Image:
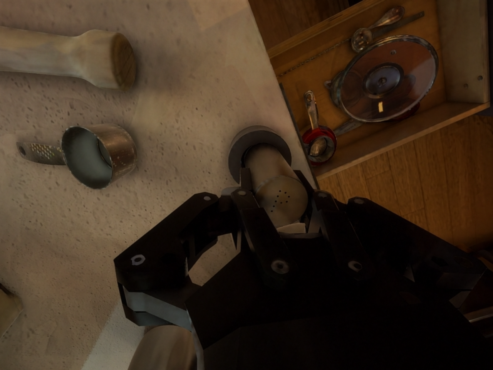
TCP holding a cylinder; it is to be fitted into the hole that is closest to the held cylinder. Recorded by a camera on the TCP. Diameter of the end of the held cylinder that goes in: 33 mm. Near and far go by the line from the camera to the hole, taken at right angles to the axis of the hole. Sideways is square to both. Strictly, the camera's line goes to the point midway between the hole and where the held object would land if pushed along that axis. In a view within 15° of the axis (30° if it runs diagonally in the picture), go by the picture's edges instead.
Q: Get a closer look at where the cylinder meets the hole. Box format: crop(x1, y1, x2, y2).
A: crop(210, 110, 330, 230)
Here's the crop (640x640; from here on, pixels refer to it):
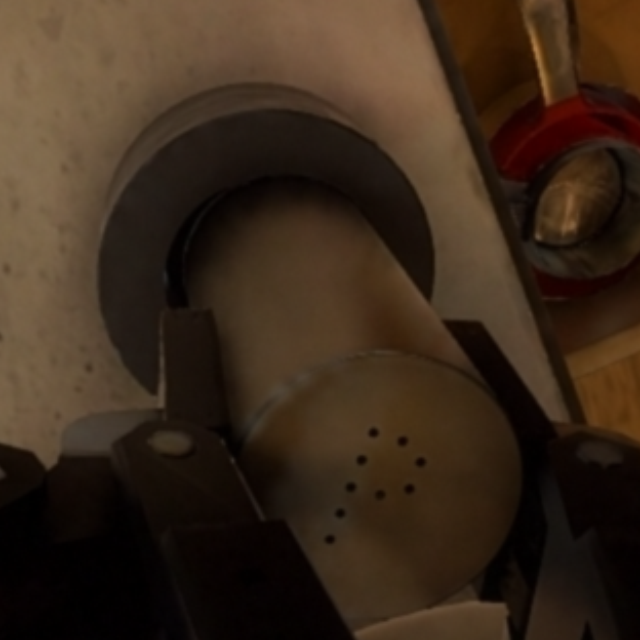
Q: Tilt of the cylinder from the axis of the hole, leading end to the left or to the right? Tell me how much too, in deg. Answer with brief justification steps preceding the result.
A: Leading end at [281, 270]
50 mm back along its center line: [329, 383]
If it were straight, that would be at [324, 384]
The difference has a component of 4.4 px to the right
At about 7.84 px/mm, that's 4.4 / 7.84 = 0.6 mm
Its back end leans asin(0.6 / 50) = 1° that way, so its leading end points to the left
=> Left, 1 deg
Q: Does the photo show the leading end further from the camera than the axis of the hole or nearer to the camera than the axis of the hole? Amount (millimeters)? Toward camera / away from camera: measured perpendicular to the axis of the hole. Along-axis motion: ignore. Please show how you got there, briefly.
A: Leading end at [281, 270], hole at [267, 281]
Gap along the axis ≈ 2.4 mm
Pushed straight in, it lands at [279, 265]
Its miss has a component of 10.1 px nearer to the camera
Scale that way ≈ 5.69 px/mm
Offset = 10.1 / 5.69 = 1.8 mm
=> Nearer, 1.8 mm
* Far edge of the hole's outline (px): [299, 371]
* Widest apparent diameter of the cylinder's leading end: 199 px
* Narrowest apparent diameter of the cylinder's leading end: 189 px
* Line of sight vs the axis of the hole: 19 deg
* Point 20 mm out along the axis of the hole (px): [280, 320]
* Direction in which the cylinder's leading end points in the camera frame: [-0.06, -0.39, 0.92]
